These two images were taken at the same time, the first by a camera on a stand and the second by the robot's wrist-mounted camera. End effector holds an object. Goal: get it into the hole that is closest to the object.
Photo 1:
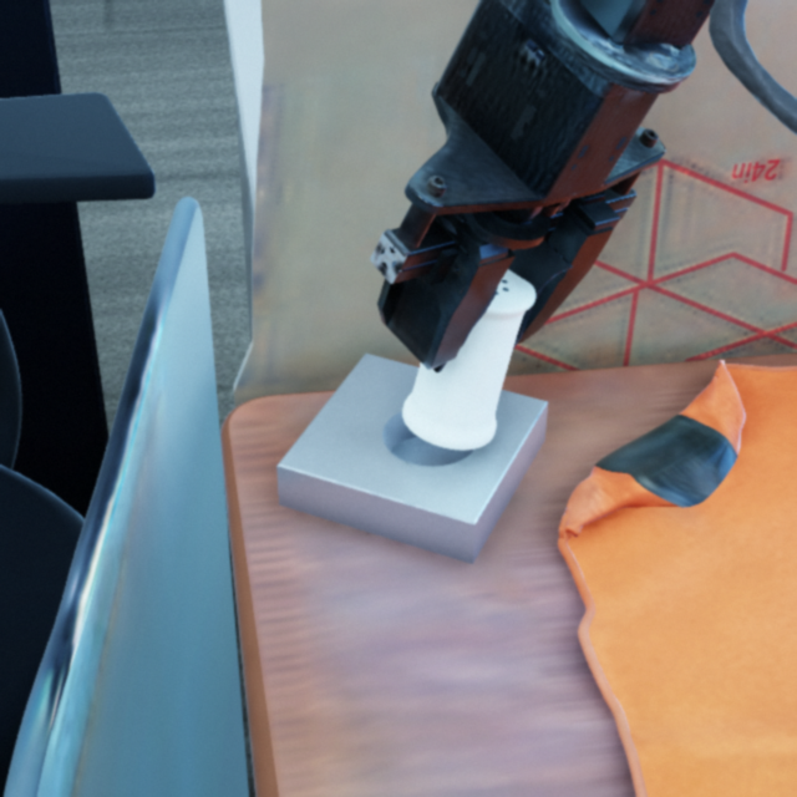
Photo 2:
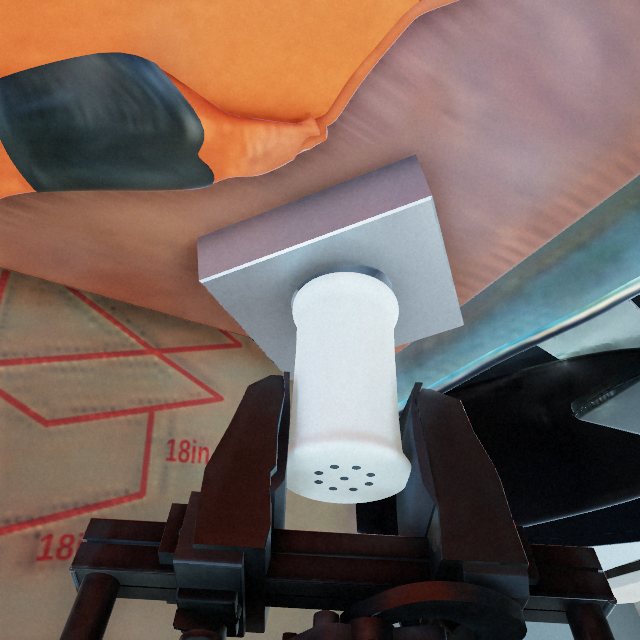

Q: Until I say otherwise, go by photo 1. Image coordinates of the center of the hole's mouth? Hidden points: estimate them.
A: (430, 435)
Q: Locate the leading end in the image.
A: (448, 423)
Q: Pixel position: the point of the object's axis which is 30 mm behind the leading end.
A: (470, 339)
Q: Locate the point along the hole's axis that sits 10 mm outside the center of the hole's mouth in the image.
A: (431, 409)
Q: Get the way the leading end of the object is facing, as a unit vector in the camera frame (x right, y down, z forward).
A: [-0.20, 0.82, 0.53]
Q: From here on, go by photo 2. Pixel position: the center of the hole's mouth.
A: (341, 298)
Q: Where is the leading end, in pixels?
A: (345, 307)
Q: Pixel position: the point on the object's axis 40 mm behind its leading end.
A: (344, 439)
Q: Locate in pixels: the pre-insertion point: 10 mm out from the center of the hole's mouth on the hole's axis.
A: (348, 326)
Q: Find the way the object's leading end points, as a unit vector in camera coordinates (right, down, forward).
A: [0.03, -0.77, 0.64]
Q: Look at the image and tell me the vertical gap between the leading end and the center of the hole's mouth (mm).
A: 7.7 mm
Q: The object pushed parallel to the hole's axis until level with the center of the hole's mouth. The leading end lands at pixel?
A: (340, 285)
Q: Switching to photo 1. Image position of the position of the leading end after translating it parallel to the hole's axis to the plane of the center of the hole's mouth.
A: (447, 443)
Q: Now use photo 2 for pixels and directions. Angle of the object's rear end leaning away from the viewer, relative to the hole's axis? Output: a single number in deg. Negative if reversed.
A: -7
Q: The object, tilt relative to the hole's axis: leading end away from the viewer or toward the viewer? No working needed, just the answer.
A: away
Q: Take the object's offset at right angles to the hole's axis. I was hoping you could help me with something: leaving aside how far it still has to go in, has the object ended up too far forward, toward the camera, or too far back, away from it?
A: forward
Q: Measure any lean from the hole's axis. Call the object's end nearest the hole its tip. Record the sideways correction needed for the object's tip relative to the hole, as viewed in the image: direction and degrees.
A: Left, 10°
